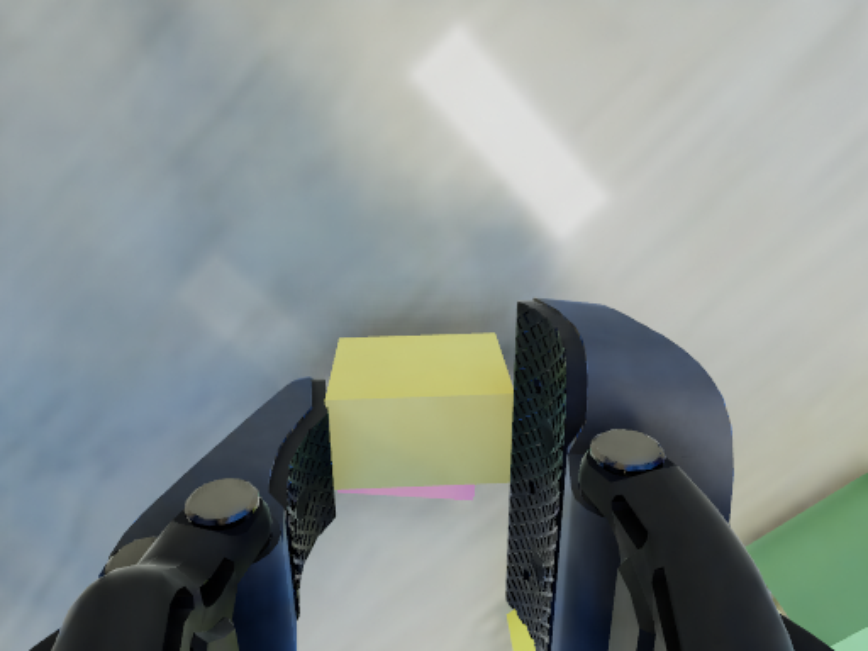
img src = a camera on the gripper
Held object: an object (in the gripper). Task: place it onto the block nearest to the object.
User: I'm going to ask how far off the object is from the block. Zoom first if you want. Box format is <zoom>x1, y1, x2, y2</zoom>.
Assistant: <zoom>140, 110, 670, 640</zoom>
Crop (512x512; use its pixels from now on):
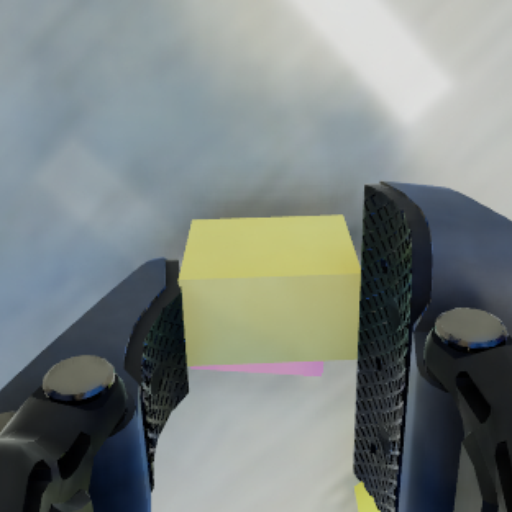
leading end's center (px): [269, 255]
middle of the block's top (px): [261, 326]
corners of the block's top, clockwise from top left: [194, 272], [335, 282], [322, 377], [189, 369]
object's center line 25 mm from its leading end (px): [271, 318]
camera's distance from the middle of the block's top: 14.7 cm
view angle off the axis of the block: 31°
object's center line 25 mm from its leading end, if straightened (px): [271, 318]
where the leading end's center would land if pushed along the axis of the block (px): [269, 251]
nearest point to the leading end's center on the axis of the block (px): [261, 330]

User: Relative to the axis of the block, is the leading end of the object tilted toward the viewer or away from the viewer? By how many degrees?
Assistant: 0°

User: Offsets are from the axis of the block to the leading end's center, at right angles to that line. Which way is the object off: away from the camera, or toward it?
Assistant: toward

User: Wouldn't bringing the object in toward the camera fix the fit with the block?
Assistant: No

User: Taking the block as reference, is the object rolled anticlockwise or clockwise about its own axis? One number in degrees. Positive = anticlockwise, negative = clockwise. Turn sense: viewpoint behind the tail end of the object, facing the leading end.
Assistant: 7

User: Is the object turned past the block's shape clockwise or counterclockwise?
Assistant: counterclockwise

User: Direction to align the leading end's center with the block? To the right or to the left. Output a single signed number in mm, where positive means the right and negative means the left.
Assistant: -2.0

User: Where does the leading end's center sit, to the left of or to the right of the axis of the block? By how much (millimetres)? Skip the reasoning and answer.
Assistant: right, 2.0 mm
